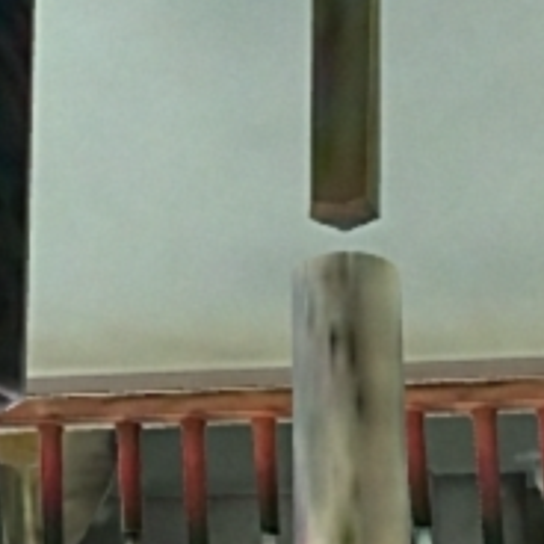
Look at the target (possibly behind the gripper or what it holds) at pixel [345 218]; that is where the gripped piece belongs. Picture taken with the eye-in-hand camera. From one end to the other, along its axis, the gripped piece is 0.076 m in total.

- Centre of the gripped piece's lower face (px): (345, 278)
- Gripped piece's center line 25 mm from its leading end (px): (351, 489)
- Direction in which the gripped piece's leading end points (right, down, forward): [-0.03, -0.97, 0.25]
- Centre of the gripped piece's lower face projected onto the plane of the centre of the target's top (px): (343, 216)
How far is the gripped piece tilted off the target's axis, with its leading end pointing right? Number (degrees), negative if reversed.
-0.1
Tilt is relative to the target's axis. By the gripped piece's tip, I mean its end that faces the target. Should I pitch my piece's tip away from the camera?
No.
